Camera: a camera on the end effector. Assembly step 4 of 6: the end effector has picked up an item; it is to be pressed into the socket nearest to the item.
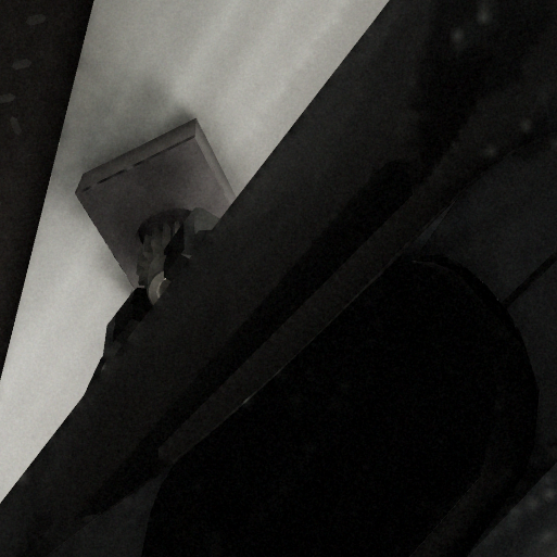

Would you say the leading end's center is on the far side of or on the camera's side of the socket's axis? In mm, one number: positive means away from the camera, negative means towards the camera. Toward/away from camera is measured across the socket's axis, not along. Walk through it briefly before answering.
Leading end at (176, 255), socket at (175, 246)
Gap along the axis ≈ 1.1 mm
Pushed straight in, it lands at (177, 254)
Its miss has a component of 7.9 px away from the camera
Scale that way ≈ 3.03 px/mm
Offset = 7.9 / 3.03 = 2.6 mm
So: 2.6
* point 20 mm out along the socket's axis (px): (172, 280)
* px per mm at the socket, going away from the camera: 3.1
